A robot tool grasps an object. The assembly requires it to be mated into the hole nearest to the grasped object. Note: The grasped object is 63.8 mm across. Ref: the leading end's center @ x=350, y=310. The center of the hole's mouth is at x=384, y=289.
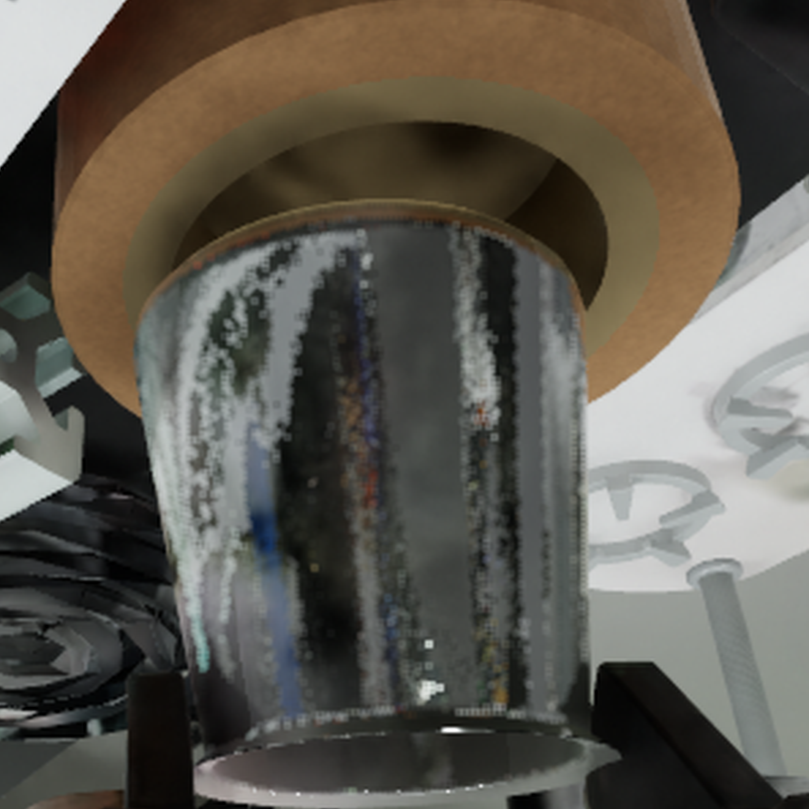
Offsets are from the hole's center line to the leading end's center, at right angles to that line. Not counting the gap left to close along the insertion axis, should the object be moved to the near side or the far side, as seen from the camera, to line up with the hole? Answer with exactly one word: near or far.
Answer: far
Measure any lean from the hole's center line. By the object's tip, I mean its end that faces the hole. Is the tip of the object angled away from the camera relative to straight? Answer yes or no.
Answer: no
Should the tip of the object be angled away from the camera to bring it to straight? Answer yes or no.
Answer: yes
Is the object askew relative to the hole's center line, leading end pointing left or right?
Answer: right
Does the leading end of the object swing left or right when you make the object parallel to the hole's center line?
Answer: left
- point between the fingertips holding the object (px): x=385, y=725
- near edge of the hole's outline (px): x=369, y=123
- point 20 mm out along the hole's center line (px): x=397, y=396
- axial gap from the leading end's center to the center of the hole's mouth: 0.69 cm
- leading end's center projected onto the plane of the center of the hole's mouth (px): x=346, y=273
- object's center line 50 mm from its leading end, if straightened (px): x=382, y=617
